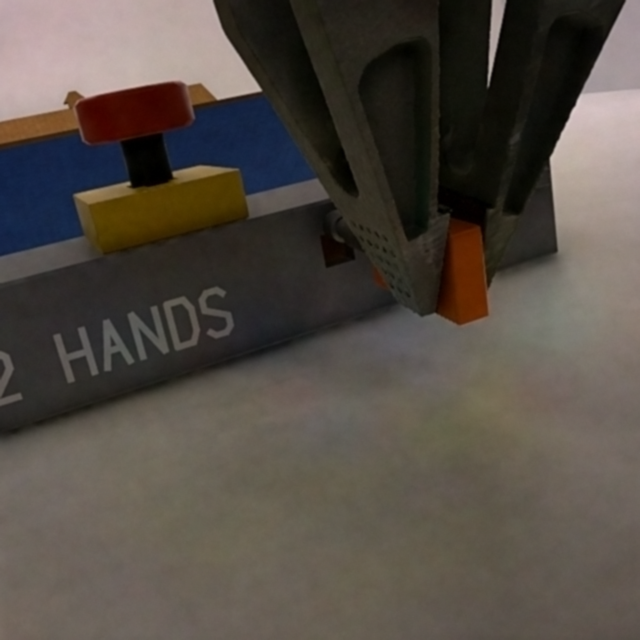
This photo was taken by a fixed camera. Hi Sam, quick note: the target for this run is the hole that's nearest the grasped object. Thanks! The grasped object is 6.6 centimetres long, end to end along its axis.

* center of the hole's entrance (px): (337,247)
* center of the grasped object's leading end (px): (334,224)
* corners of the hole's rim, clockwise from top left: (319,235), (349,227), (355,259), (325,268)
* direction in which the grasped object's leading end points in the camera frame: [-0.39, -0.28, 0.88]
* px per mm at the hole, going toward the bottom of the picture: 3.6
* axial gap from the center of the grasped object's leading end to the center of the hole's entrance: 0.10 cm
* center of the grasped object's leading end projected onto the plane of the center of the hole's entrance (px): (333,223)
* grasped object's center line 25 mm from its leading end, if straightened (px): (377,234)

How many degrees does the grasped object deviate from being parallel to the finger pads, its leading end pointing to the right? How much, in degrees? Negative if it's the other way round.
0

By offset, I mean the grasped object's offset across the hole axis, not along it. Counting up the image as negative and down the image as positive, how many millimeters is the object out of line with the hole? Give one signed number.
-6.1 mm

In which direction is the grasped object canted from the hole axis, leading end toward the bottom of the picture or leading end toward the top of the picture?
up

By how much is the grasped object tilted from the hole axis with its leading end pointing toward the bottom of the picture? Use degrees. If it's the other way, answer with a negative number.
-3

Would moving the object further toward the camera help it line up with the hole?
No

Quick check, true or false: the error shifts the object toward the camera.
True
